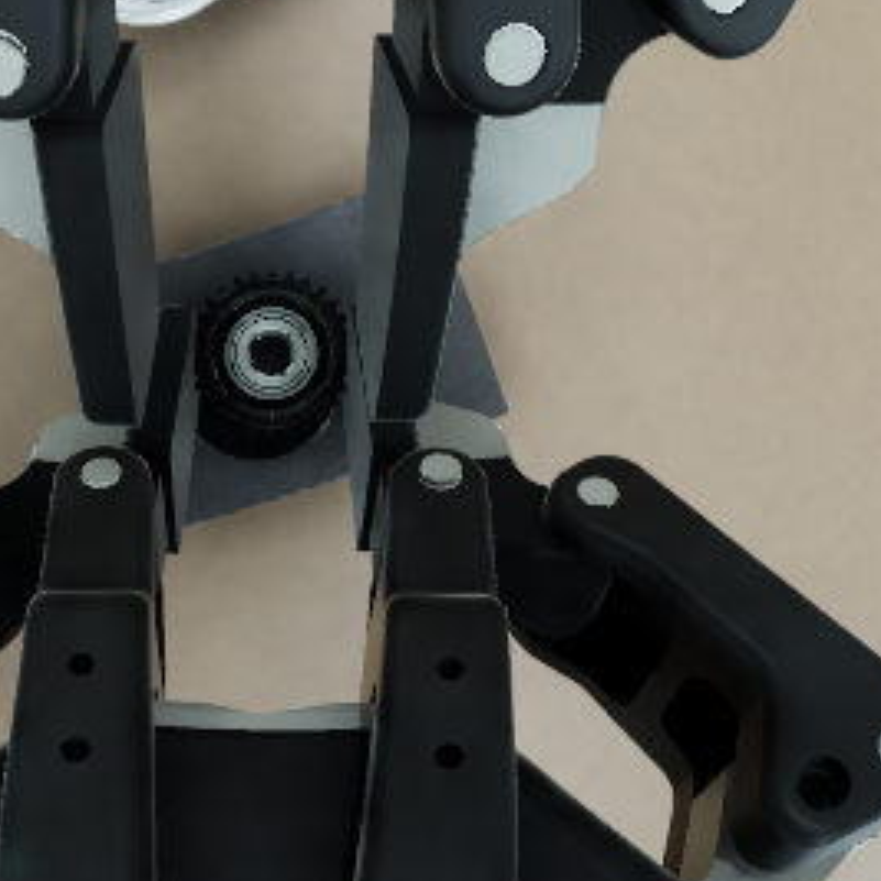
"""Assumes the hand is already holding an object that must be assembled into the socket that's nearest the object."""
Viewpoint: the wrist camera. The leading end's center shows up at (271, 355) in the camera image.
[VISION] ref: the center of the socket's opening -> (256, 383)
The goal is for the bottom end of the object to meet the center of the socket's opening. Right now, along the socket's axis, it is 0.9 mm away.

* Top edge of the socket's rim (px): (255, 301)
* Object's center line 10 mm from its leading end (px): (271, 353)
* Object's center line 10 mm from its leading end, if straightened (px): (272, 353)
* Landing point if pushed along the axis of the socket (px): (271, 355)

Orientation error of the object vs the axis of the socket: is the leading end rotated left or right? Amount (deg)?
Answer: Right, 1°

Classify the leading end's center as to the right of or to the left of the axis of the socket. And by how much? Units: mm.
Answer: Right, 2.6 mm

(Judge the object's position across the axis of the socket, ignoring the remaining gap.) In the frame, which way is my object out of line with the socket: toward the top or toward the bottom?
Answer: top
